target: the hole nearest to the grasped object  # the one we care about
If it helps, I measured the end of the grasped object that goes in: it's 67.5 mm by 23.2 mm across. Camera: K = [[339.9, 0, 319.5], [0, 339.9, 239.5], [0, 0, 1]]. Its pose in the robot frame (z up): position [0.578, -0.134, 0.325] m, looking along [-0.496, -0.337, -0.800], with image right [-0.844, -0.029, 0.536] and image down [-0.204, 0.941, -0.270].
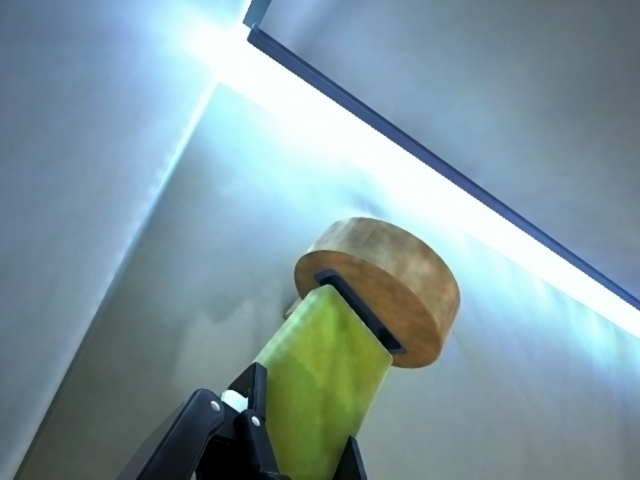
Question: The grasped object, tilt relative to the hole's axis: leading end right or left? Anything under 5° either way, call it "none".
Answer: none
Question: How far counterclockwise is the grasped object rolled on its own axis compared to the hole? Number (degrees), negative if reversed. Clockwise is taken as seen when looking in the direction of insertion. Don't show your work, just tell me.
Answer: 0.0
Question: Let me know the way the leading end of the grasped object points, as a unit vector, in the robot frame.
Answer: [-0.65, -0.76, -0.09]
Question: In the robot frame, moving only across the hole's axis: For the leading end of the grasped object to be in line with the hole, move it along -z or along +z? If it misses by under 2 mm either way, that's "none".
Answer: none
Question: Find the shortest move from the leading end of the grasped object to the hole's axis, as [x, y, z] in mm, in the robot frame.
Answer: [-0.3, 0.2, 0.2]
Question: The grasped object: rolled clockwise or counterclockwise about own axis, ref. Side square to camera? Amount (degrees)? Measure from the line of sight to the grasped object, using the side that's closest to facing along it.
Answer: 27.2° clockwise
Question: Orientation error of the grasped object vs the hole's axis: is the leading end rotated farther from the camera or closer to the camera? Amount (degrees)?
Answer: 5.8° farther
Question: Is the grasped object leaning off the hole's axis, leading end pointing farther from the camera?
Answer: yes
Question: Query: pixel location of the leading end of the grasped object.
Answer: x=353, y=322
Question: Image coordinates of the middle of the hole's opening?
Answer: x=359, y=314
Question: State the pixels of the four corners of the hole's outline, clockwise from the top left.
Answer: x=316, y=280, x=336, y=273, x=404, y=349, x=379, y=349
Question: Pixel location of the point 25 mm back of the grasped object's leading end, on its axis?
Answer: x=334, y=352
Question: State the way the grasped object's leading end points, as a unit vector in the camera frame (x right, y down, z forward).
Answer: [0.52, -0.55, 0.65]
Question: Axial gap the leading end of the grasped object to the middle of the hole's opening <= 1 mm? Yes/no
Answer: no
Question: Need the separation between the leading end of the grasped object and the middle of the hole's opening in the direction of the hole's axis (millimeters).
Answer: 8.0
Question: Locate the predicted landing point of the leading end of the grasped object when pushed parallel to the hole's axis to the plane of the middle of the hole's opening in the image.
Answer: x=359, y=313
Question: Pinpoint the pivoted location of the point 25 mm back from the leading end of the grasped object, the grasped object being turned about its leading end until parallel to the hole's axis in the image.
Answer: x=333, y=353
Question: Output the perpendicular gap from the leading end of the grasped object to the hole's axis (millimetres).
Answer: 0.4
